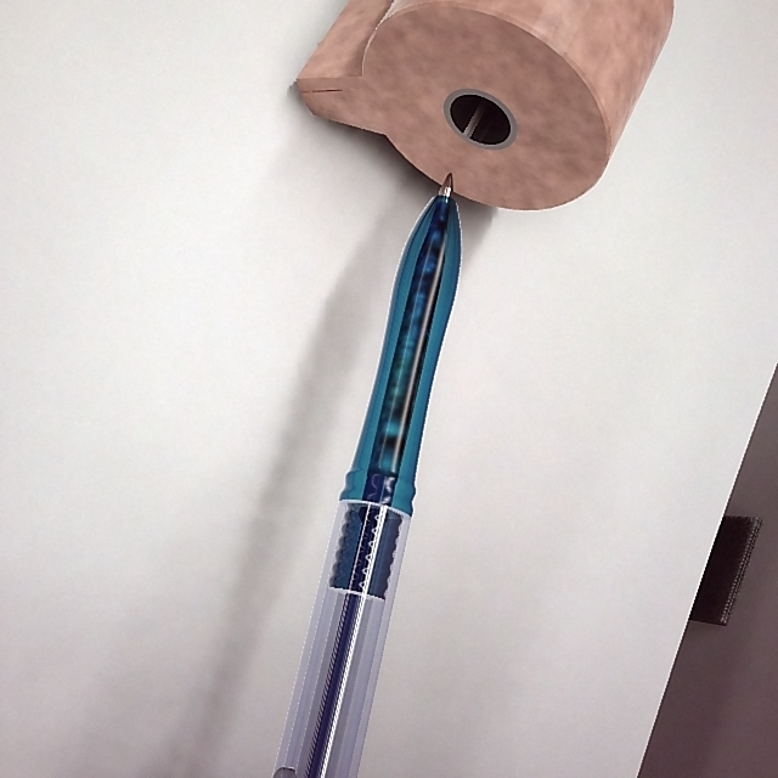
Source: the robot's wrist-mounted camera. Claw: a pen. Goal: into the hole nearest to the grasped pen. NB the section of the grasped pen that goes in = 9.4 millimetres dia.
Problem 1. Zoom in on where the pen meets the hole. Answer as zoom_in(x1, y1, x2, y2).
zoom_in(280, 70, 610, 400)
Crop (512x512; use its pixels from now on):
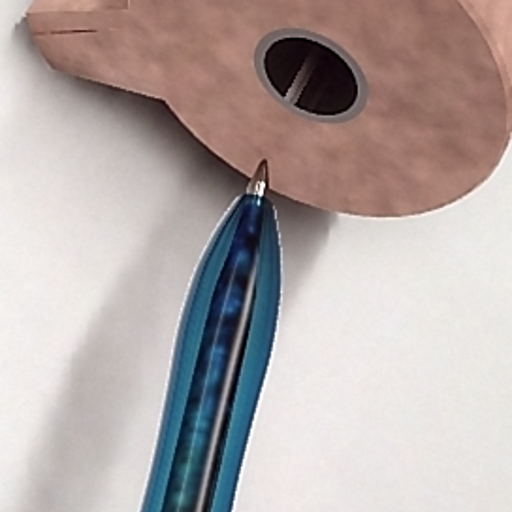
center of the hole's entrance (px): [310, 77]
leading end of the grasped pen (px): [264, 159]
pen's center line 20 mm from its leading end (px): [226, 329]
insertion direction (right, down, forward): [0.44, -0.83, 0.35]
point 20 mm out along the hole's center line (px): [231, 219]
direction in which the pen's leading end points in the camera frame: [0.21, -0.92, 0.33]
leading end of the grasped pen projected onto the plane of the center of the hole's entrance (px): [309, 79]
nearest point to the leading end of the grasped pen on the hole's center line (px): [265, 158]
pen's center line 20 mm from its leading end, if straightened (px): [180, 310]
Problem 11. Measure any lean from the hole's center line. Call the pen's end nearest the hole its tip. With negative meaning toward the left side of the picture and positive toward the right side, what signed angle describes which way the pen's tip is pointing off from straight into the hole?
-14°
